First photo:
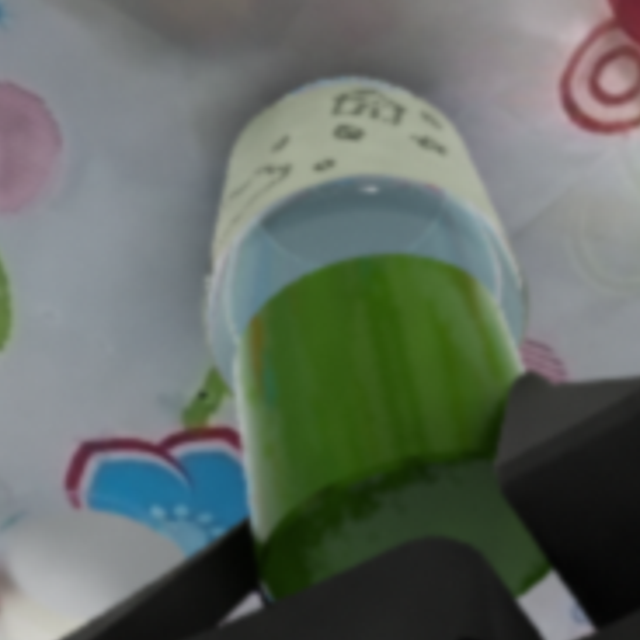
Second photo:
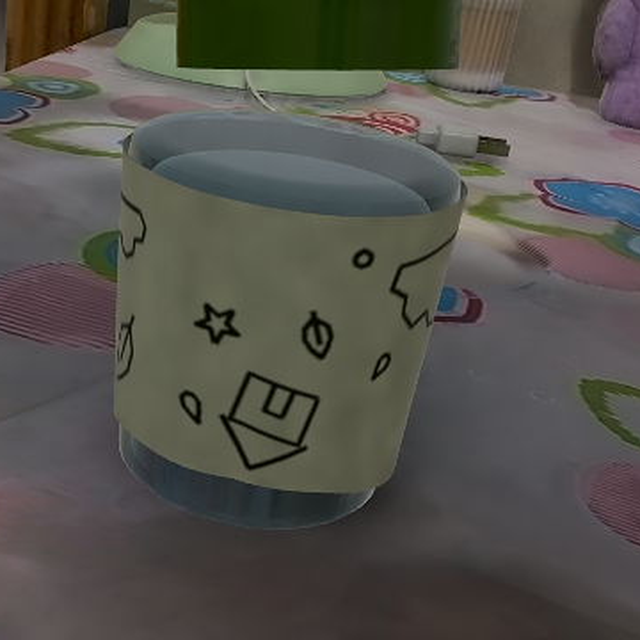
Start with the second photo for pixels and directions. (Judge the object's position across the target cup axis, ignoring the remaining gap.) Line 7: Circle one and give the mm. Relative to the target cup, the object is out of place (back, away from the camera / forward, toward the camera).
Forward, toward the camera, 4 mm

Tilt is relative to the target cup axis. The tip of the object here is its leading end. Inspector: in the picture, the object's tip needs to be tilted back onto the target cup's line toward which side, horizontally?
Left

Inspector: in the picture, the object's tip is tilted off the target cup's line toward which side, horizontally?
Right

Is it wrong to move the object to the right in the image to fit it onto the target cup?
Yes

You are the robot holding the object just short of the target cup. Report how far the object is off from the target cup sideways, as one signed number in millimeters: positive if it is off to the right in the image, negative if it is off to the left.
+1 mm

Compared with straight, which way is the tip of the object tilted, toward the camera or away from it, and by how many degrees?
Toward the camera, 8°

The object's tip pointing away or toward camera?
toward
